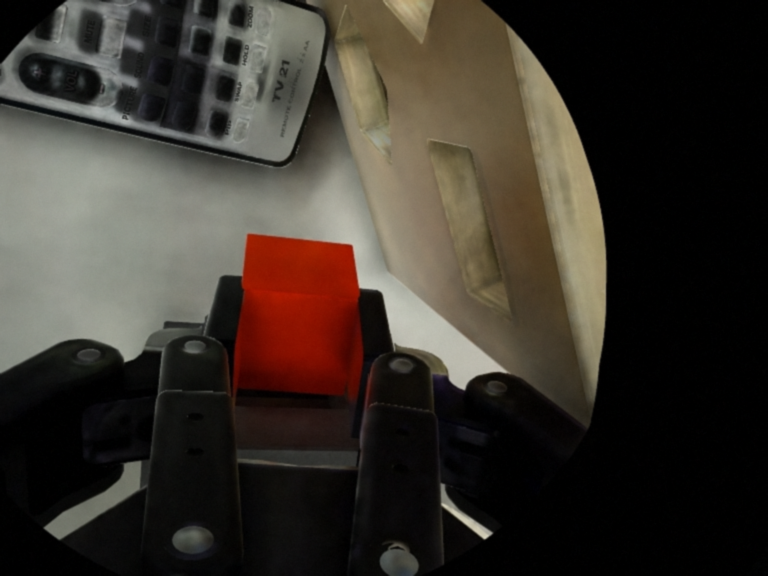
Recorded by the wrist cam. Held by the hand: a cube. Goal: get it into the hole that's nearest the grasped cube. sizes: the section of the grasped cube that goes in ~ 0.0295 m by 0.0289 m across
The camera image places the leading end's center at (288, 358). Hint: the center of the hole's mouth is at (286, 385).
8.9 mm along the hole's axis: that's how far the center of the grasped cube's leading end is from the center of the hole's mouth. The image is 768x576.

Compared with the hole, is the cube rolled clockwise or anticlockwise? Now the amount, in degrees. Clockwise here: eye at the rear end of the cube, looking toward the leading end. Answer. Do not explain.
Clockwise, 4.2°
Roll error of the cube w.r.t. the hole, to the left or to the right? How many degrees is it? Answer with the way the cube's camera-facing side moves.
Left, 4.2°
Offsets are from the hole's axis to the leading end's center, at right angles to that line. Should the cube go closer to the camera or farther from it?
Farther
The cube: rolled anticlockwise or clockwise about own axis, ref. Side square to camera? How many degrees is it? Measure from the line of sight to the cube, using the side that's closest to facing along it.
Anticlockwise, 4.7°
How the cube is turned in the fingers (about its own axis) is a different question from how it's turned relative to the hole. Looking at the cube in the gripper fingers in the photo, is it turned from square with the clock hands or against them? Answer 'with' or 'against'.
against
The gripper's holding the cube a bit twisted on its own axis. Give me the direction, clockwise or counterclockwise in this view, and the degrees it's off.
Counterclockwise, 1.8°
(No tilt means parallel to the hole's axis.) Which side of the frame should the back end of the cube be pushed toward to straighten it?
Left
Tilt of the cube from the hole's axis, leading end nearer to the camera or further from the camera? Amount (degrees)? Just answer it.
Further, 16.8°
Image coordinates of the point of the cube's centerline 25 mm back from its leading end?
(299, 280)
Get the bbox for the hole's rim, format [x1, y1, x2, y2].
[229, 363, 350, 409]
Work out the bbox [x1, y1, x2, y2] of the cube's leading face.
[232, 324, 343, 396]
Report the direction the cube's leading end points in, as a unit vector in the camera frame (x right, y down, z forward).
[-0.18, 0.85, 0.49]
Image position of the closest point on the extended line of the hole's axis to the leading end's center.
(290, 355)
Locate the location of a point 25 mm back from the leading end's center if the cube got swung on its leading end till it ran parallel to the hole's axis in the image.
(298, 270)
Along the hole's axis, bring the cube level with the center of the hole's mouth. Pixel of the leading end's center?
(285, 389)
